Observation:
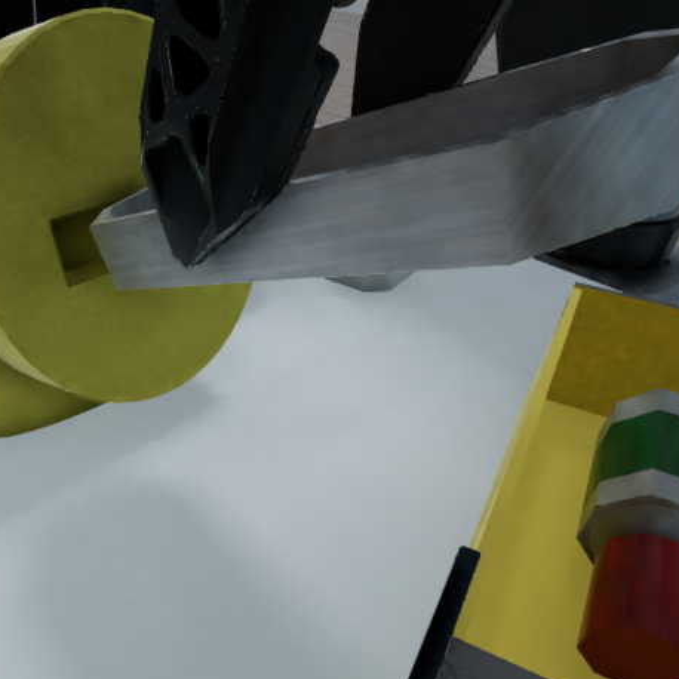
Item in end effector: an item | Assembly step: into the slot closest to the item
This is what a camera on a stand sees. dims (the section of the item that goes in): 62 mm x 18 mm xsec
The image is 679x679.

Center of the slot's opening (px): (141, 227)
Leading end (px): (147, 222)
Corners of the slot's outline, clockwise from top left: (48, 219), (207, 173), (216, 233), (67, 288)
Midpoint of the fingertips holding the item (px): (278, 205)
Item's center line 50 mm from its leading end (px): (263, 199)
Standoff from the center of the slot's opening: 5.8 mm
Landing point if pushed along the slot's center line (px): (136, 221)
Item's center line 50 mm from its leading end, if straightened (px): (266, 226)
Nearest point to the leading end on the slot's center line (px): (152, 228)

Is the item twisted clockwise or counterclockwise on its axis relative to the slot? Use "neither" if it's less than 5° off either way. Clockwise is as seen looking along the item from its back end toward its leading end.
Counterclockwise

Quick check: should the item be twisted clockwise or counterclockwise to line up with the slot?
clockwise

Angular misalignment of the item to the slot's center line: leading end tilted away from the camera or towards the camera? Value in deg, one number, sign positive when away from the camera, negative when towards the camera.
1

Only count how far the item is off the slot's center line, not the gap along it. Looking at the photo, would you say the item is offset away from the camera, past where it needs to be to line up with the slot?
No

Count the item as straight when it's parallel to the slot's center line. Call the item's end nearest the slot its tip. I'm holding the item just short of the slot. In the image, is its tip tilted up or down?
Down

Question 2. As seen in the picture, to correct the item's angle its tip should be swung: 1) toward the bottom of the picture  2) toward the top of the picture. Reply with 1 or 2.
2
